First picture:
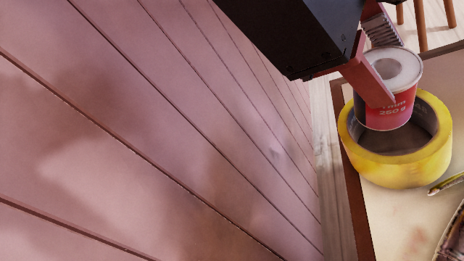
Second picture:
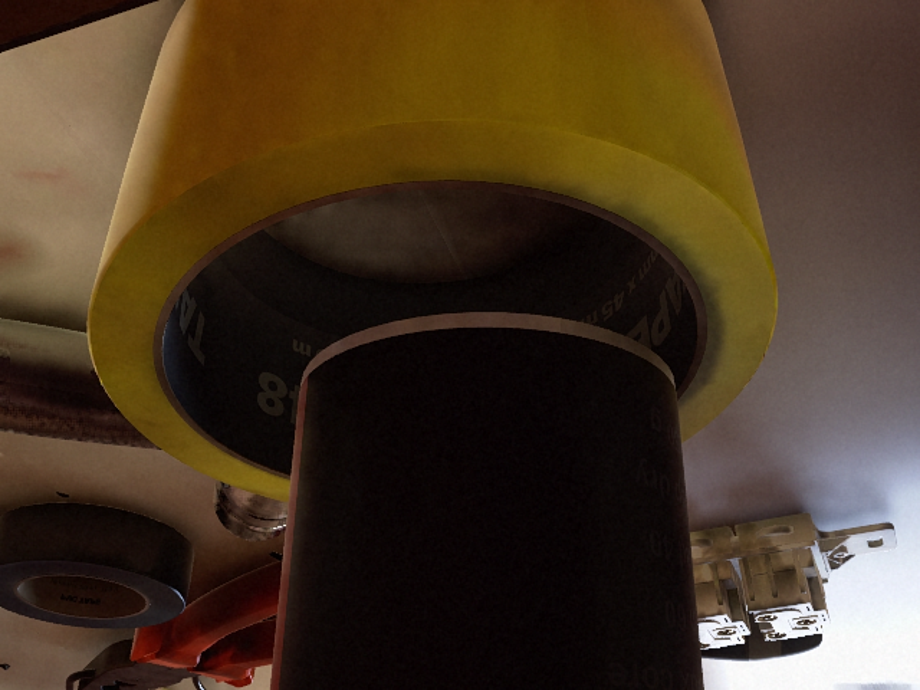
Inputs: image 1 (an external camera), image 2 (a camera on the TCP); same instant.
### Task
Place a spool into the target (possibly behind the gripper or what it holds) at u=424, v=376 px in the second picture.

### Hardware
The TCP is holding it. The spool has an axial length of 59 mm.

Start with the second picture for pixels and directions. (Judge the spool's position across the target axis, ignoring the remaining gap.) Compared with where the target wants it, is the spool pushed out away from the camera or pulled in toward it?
Pulled in

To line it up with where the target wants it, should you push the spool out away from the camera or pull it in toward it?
Push out

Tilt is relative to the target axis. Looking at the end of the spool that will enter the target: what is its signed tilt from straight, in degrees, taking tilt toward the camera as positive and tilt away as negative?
9°

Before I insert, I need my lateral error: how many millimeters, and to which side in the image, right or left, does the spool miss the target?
9.0 mm, right

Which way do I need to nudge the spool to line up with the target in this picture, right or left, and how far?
Left, 9.0 mm

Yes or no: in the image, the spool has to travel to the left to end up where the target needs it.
Yes
